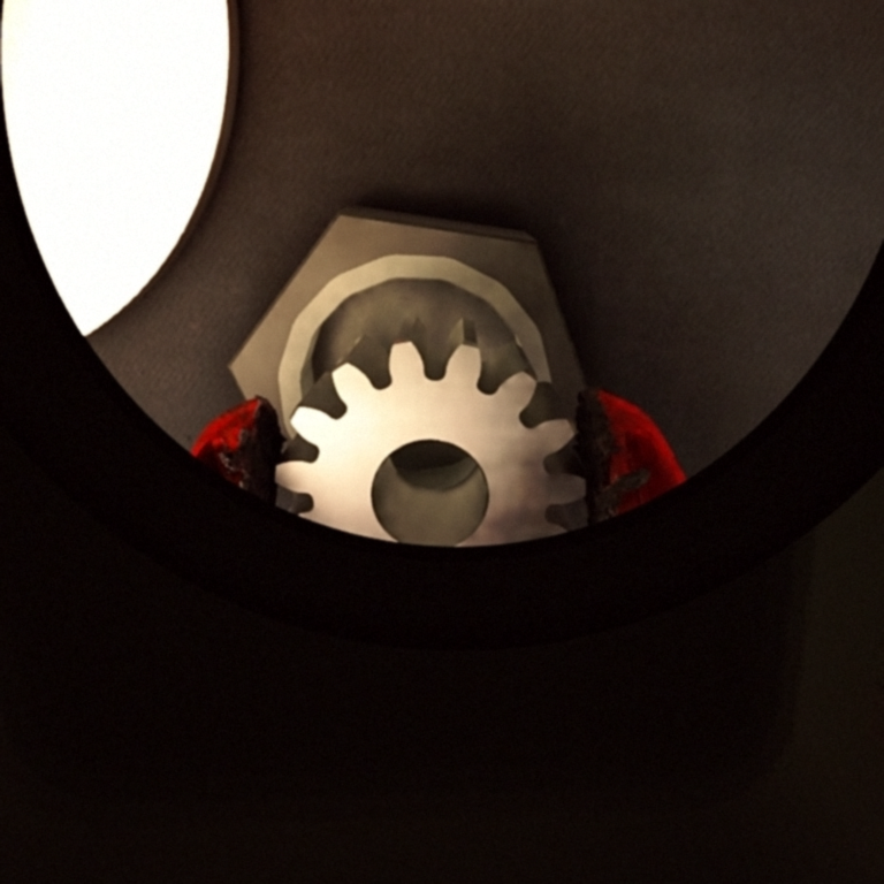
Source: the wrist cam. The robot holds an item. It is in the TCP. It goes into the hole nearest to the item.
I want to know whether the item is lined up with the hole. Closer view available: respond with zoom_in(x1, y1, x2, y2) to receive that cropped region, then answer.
zoom_in(120, 30, 660, 570)
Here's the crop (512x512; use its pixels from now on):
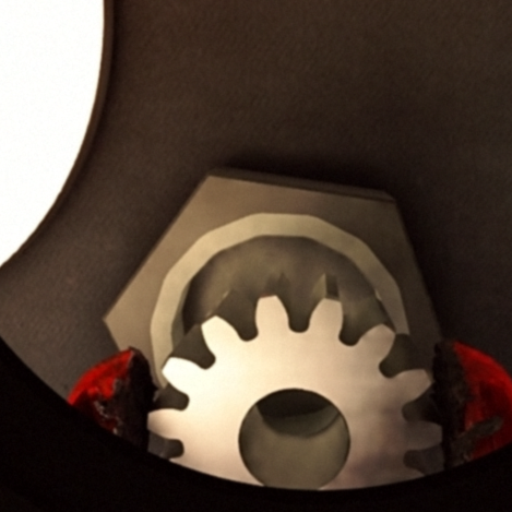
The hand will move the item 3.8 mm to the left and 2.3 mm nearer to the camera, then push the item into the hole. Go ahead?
No. Swing the item's rear end 3.8° further from the camera, pivoting on its leading end. Then make that move, and slide it straight in.
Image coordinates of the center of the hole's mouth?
(280, 344)
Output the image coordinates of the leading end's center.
(298, 393)
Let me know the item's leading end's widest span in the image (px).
244
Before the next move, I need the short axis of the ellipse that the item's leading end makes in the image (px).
233
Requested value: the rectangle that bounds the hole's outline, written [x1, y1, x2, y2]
[171, 235, 387, 444]
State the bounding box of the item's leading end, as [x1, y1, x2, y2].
[176, 271, 419, 505]
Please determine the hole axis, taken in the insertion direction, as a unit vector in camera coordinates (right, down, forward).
[-0.01, -0.33, 0.94]
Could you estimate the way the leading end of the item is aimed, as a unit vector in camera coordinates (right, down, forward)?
[0.01, -0.27, 0.96]
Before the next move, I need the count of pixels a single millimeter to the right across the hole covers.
5.0
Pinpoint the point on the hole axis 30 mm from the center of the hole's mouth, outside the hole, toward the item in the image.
(276, 394)
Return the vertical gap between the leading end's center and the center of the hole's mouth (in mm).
22.5
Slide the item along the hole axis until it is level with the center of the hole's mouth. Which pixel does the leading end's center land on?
(298, 356)
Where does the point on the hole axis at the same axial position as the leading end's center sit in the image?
(277, 379)
